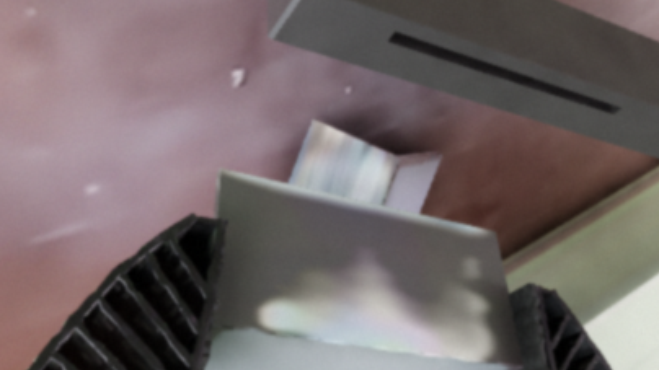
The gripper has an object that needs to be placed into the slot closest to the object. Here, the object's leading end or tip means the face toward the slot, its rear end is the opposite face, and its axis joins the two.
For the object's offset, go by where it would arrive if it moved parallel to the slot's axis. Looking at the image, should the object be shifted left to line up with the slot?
No
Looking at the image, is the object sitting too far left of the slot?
Yes
